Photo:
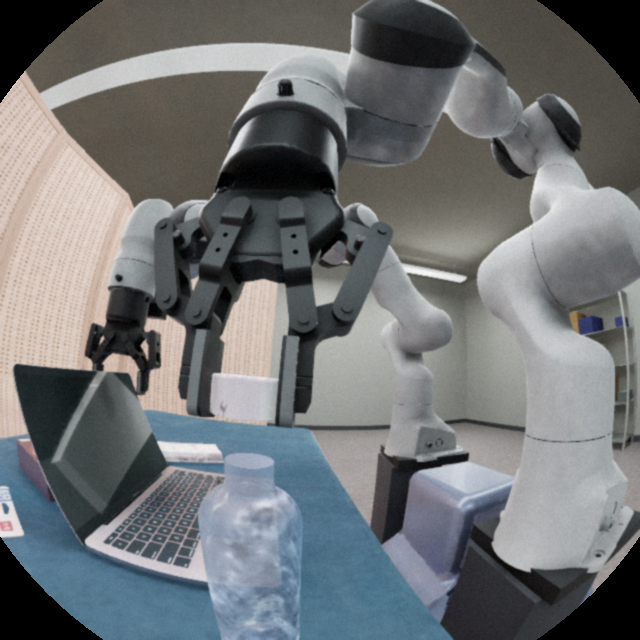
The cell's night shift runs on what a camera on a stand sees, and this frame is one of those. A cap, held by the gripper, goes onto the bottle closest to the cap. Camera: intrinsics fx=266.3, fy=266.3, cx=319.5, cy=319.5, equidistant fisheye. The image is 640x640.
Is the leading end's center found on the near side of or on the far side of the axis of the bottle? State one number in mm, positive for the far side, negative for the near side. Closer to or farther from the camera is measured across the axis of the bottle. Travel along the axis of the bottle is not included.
-15.4
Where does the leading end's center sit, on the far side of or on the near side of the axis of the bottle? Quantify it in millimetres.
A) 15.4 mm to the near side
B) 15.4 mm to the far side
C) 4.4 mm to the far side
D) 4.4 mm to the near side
A
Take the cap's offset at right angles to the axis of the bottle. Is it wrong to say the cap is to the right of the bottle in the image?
Yes
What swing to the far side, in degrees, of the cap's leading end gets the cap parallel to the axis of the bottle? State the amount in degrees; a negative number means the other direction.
-1
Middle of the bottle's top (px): [249, 460]
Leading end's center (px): [245, 414]
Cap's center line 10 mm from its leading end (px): [246, 392]
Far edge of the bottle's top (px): [249, 453]
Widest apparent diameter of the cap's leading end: 71 px
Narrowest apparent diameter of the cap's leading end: 12 px
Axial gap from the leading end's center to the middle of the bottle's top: 27.3 mm
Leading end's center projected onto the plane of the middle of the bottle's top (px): [243, 470]
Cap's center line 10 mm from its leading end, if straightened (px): [246, 392]
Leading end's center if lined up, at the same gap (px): [251, 409]
